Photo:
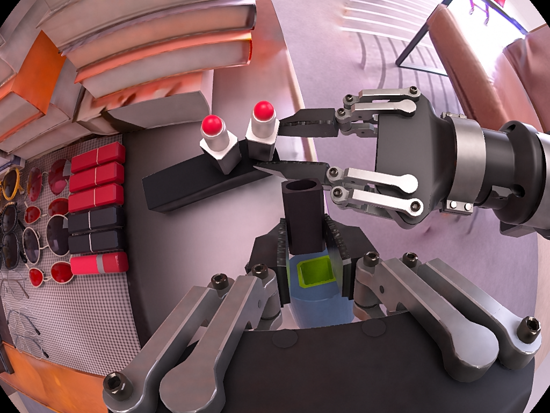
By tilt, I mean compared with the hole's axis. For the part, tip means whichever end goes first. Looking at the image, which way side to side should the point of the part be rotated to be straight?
Right

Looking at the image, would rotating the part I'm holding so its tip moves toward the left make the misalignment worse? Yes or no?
Yes

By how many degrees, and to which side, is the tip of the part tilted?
7.5° to the left

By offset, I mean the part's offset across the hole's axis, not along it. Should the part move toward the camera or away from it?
away

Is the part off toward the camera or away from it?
toward

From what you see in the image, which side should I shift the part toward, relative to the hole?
The right

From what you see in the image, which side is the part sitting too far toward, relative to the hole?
The left

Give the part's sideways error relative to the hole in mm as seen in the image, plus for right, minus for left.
-3 mm

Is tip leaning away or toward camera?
toward

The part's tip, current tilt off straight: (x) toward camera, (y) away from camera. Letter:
x

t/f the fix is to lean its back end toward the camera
true
